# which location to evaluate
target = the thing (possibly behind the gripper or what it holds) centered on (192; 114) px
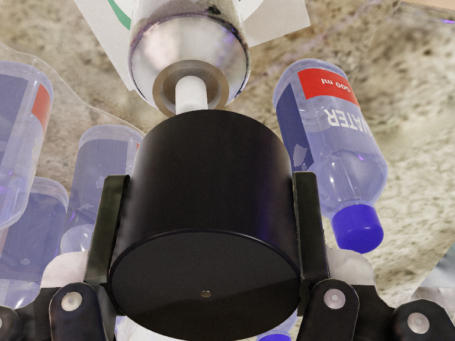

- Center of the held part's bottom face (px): [212, 172]
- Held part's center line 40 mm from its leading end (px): [206, 271]
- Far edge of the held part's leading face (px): [215, 224]
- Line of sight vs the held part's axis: 43°
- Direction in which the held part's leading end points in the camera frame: [0.02, -0.67, 0.74]
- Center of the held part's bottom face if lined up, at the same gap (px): [195, 172]
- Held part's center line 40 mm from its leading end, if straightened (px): [222, 273]
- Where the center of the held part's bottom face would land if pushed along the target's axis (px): [207, 114]
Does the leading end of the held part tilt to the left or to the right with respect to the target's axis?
Right
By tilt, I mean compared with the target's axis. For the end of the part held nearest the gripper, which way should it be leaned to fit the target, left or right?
right
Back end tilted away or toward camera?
toward
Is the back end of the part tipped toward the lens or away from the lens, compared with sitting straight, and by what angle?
Toward the lens, 2°
